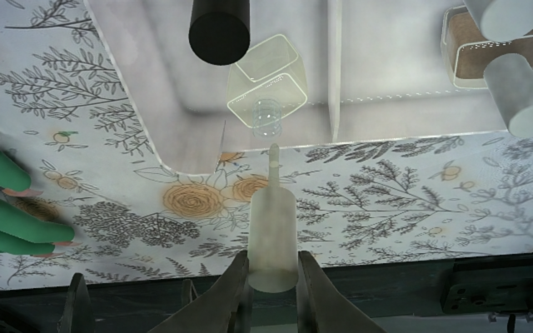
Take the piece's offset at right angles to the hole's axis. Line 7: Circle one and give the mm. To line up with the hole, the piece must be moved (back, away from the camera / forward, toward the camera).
Forward, toward the camera, 2.7 mm
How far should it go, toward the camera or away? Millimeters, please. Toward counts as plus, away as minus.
+2.7 mm
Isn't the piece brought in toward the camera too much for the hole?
No
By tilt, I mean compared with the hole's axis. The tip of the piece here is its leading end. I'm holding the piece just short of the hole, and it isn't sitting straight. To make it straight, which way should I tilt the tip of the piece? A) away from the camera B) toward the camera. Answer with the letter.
B
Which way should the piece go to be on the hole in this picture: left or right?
left
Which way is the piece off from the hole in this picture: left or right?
right
